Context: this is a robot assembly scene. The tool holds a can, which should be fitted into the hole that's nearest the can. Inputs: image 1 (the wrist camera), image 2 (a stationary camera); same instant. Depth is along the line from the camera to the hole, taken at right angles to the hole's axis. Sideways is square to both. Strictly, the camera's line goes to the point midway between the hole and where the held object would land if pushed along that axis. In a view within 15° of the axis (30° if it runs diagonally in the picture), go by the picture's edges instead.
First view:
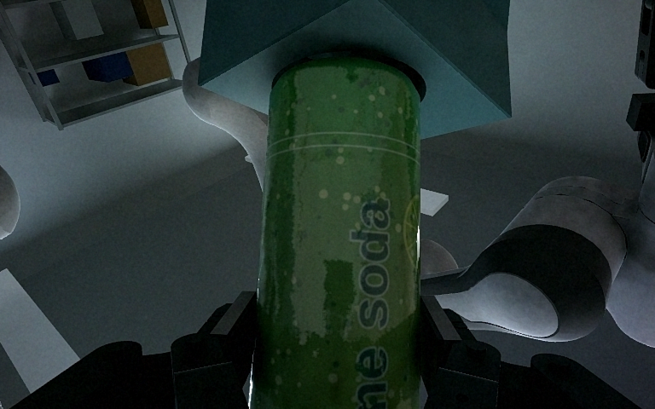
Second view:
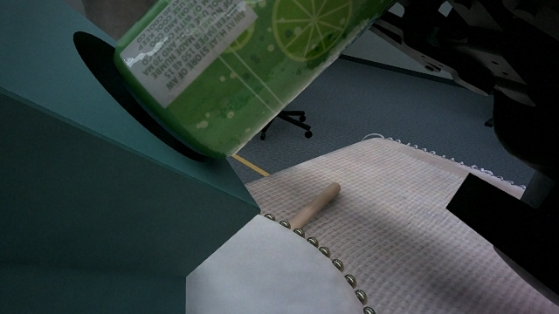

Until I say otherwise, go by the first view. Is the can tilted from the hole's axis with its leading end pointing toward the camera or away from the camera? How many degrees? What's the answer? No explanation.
toward, 1°

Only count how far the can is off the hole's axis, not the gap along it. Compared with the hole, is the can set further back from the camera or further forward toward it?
Further forward

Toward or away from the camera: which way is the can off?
Toward the camera

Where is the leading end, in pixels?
(344, 88)

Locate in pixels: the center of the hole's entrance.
(348, 94)

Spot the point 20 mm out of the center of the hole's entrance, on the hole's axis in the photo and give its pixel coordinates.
(346, 142)

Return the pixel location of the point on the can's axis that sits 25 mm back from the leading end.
(342, 150)

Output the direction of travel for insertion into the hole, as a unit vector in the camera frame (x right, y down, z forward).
[0.04, -0.98, 0.20]

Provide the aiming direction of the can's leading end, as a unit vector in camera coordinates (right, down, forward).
[0.04, -0.98, 0.18]

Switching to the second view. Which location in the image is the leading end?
(168, 111)

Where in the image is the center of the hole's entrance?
(150, 98)

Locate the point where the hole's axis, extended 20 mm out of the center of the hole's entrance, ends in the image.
(190, 60)

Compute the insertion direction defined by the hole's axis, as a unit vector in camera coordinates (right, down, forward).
[-0.74, 0.66, 0.09]

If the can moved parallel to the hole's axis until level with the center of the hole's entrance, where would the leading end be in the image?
(166, 113)

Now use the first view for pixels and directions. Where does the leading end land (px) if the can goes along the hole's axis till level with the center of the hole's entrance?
(344, 85)

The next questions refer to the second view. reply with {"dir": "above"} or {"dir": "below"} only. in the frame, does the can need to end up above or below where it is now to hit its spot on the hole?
{"dir": "above"}
